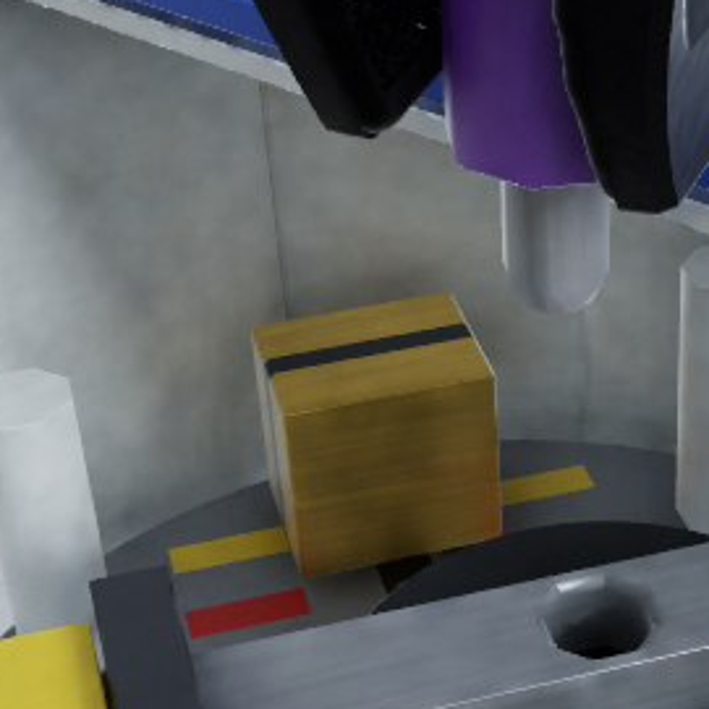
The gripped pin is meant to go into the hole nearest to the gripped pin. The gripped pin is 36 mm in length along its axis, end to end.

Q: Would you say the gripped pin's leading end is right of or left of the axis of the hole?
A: left

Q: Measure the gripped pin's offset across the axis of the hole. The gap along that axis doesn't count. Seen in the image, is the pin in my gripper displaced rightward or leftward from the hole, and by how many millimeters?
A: Leftward, 3.3 mm

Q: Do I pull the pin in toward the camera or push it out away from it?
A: Push it out away from the camera, 0.9 mm.

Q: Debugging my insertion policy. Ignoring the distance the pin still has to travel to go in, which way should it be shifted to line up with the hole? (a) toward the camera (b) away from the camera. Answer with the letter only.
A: b

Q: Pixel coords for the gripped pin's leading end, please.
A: x=555, y=298

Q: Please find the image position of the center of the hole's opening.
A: x=599, y=615

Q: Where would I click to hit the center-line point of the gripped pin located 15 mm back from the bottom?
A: x=554, y=127

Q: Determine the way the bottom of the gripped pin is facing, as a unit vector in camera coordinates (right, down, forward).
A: [0.01, 0.82, 0.57]

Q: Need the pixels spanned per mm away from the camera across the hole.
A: 7.2

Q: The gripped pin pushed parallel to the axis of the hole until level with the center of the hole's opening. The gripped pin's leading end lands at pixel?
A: x=562, y=622

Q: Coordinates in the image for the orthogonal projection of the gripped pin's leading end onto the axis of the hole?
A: x=597, y=291
